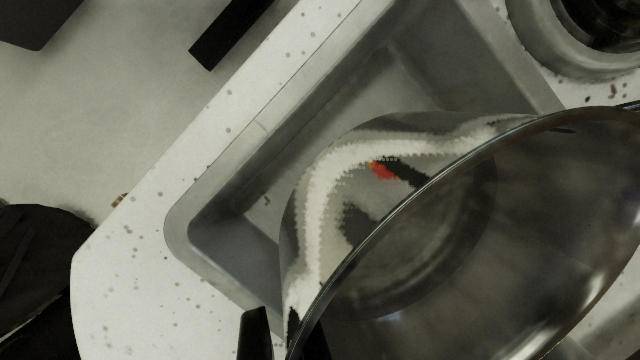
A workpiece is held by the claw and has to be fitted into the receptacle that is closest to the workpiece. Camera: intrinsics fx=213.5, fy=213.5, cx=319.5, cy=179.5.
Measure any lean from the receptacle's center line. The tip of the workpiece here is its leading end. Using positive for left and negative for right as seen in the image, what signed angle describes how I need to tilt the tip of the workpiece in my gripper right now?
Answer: -14°
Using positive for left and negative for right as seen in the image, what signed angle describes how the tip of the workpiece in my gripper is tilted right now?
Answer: 14°
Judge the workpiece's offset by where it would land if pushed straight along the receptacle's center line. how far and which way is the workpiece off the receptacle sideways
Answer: 5.5 mm left
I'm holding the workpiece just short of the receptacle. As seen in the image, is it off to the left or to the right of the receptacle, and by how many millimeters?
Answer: To the left, 5.5 mm
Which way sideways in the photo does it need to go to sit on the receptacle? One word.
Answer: right
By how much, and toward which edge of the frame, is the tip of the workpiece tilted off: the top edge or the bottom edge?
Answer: 13° toward the top edge
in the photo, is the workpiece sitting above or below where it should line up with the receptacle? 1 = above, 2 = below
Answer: 2
